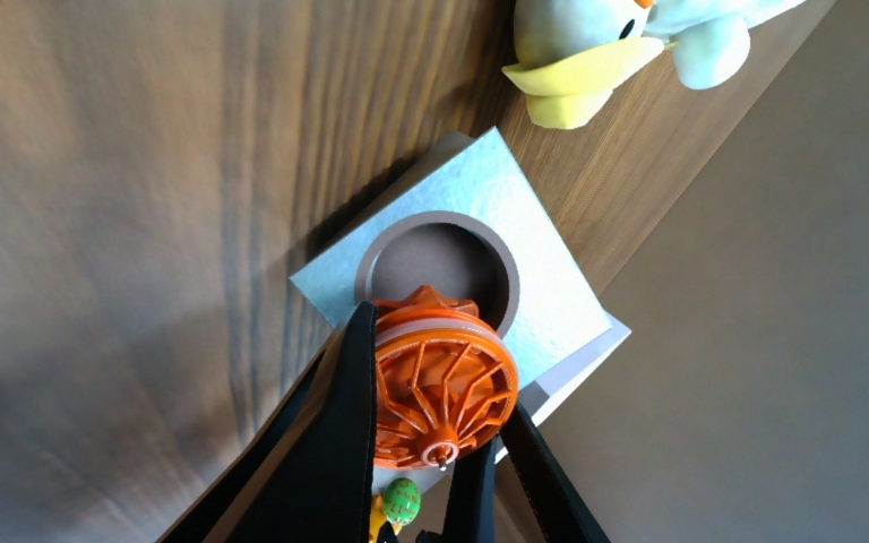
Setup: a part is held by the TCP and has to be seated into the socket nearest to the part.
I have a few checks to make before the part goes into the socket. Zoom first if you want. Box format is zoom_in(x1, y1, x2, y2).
zoom_in(160, 93, 610, 543)
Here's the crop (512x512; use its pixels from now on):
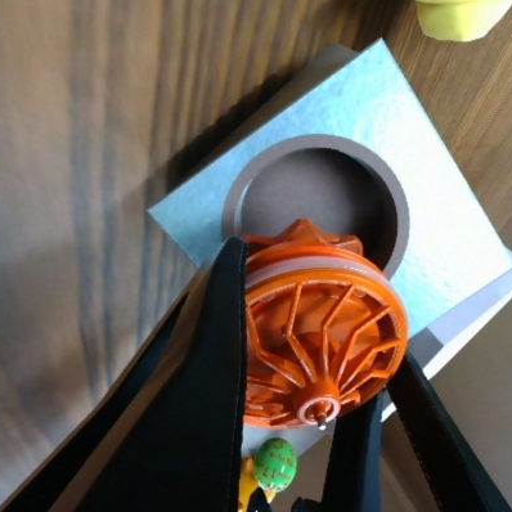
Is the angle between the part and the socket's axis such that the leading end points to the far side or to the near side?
Near side
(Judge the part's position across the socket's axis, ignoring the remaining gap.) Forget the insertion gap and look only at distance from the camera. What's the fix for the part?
Move it toward the camera.
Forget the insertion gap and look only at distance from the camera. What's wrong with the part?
Too far from the camera.
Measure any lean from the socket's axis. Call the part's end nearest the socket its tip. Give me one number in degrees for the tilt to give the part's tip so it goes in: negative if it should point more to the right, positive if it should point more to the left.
-5°
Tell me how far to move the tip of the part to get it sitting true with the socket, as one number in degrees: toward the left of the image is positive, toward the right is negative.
-5°
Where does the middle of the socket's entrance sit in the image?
(317, 230)
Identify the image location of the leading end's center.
(294, 293)
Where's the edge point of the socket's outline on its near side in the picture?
(305, 148)
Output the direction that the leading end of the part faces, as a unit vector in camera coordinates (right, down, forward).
[-0.19, -0.40, 0.90]
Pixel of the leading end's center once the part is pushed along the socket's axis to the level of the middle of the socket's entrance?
(293, 274)
